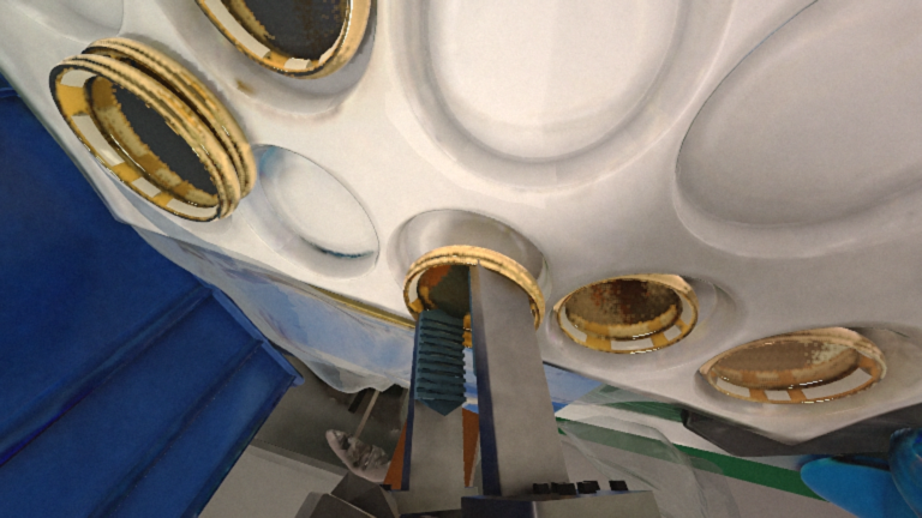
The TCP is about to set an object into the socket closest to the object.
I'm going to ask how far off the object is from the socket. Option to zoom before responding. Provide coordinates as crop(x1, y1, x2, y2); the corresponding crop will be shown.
crop(350, 40, 700, 390)
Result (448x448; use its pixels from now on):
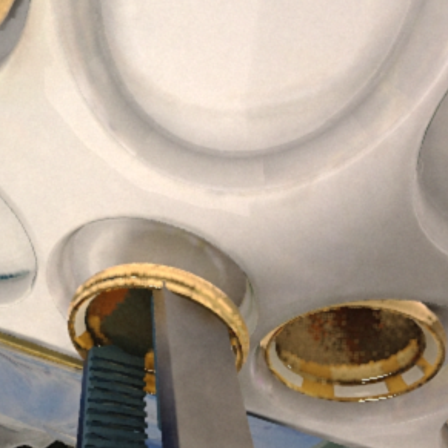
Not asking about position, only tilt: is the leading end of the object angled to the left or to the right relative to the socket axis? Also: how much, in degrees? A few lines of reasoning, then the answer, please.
Leading end at (157, 327)
10 mm back along its center line: (152, 347)
If it were straight, that would be at (151, 347)
The difference has a component of 0.4 px to the right
At about 2.77 px/mm, that's 0.4 / 2.77 = 0.1 mm
Its tail end leans asin(0.1 / 10) = 1° that way, so its leading end points to the left
Answer: Left, 1°
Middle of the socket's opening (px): (146, 305)
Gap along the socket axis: 9.8 mm
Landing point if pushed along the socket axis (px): (162, 308)
